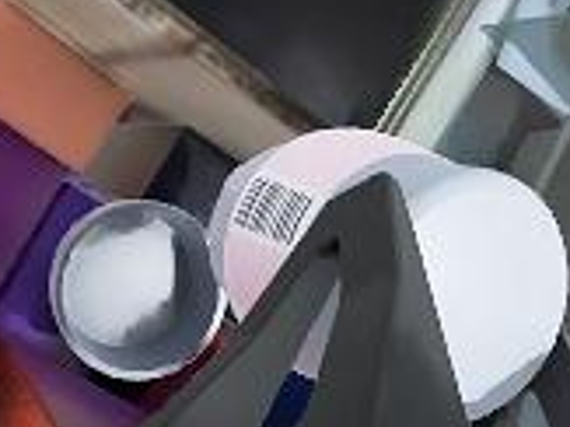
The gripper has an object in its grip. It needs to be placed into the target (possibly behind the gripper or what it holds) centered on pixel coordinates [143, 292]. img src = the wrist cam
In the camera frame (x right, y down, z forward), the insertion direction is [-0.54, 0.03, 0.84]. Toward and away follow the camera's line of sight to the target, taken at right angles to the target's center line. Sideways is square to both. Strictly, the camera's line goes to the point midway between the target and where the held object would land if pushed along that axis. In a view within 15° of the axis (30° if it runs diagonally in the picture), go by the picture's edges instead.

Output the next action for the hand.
Swing the object's rear end 2.5° toward the top of the picture, pivoting on its leading end. Move the object 31.8 mm toward the bottom of the picture and 12.1 mm toward the viewer. Then guide it straight in.

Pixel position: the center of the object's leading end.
(295, 234)

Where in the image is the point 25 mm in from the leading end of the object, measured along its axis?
(343, 253)

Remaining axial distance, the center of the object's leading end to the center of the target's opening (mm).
Hard to tell from this far: roughly 27 to 52 mm. A closer look would help.

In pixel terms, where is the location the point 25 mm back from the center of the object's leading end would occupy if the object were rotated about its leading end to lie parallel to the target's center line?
(345, 248)

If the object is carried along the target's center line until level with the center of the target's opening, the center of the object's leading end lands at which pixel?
(224, 212)
